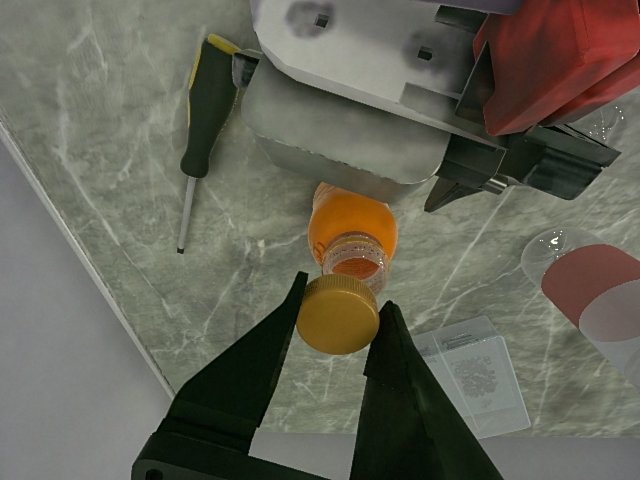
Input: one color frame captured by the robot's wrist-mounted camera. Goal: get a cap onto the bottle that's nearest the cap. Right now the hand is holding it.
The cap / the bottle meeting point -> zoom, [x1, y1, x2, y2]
[250, 220, 410, 380]
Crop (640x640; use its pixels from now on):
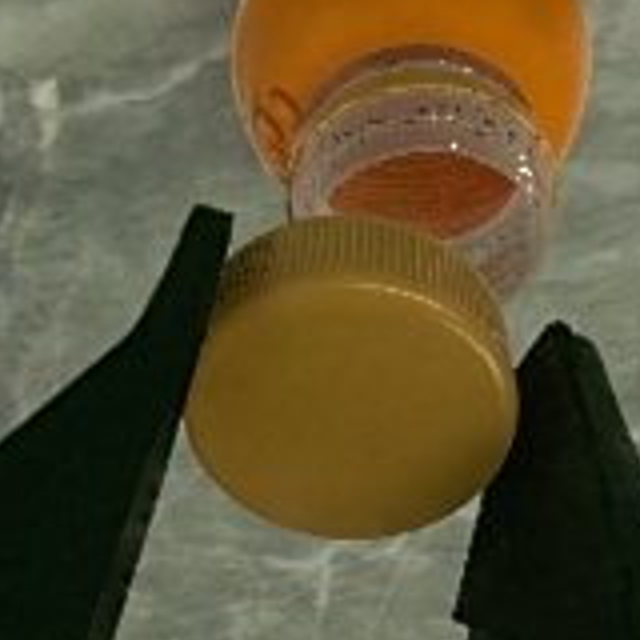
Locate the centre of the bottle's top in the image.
[425, 244]
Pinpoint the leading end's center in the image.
[348, 350]
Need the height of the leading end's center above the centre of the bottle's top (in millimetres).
18.2 mm
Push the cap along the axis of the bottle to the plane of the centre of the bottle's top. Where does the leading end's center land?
[348, 258]
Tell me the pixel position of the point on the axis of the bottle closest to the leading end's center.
[434, 336]
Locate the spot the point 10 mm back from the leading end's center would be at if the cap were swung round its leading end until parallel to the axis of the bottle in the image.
[348, 410]
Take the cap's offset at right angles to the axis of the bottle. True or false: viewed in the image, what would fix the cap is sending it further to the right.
True
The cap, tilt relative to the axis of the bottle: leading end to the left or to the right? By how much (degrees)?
0°
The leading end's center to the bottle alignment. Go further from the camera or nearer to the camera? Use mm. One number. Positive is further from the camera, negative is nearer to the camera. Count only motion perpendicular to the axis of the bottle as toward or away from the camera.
-2.0
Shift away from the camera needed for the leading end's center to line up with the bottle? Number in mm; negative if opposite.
-2.0
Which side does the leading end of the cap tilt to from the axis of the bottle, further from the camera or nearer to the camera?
further
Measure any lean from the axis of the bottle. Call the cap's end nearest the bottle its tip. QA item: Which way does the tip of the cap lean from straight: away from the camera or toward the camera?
The tip leans 7° away from the camera.
